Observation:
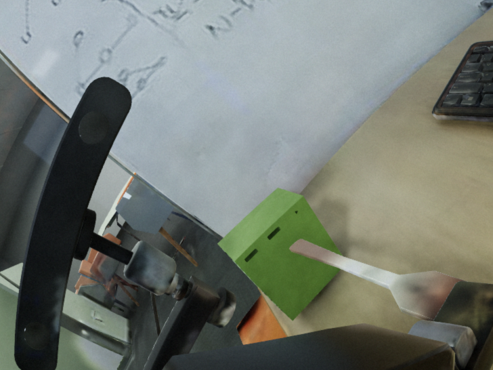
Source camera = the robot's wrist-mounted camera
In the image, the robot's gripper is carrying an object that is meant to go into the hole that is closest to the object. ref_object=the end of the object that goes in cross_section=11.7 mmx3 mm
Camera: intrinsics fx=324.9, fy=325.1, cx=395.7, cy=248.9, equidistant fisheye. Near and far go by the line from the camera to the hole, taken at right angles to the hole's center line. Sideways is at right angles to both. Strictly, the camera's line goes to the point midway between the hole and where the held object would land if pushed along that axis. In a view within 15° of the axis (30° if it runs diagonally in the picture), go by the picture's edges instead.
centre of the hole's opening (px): [274, 233]
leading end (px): [294, 244]
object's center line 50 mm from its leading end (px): [332, 258]
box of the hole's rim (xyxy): [267, 226, 280, 239]
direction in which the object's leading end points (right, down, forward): [-0.68, -0.18, 0.71]
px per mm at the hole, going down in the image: 1.3
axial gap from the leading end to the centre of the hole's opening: 29 mm
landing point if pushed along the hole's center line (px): [277, 234]
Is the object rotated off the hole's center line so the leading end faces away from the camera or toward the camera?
away
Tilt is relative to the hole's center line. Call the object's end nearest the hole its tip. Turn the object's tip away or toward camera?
toward
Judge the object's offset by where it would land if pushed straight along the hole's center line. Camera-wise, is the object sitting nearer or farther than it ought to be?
farther
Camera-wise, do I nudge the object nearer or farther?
nearer
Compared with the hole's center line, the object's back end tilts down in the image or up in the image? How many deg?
up, 4 deg
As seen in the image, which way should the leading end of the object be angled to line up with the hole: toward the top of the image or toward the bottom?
top
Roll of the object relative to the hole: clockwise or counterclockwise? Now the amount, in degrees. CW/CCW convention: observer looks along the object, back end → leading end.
clockwise, 5 deg
